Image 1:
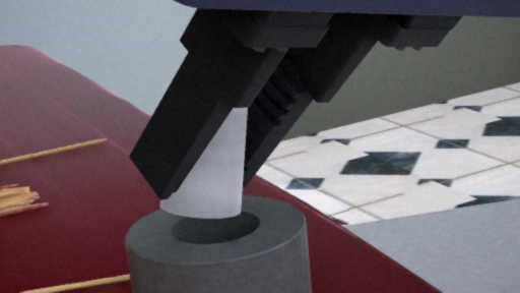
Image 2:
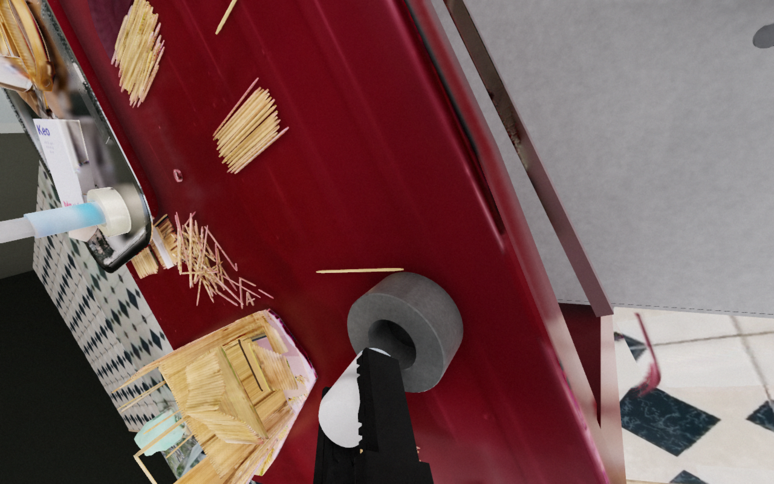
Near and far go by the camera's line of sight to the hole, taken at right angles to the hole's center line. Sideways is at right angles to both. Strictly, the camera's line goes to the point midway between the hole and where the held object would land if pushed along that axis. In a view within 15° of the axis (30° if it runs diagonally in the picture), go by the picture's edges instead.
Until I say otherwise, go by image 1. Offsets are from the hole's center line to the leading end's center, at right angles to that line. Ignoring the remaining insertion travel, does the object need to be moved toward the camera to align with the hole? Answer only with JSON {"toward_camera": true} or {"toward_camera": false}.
{"toward_camera": false}

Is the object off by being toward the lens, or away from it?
Toward the lens, 8.6 mm.

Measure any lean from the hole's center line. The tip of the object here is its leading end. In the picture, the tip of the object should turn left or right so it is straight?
right

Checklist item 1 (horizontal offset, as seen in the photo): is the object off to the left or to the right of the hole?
Left

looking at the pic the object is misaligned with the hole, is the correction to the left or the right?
to the right

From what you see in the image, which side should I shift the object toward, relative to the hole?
The right

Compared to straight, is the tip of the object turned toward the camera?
Yes

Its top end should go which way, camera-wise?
Toward the camera.
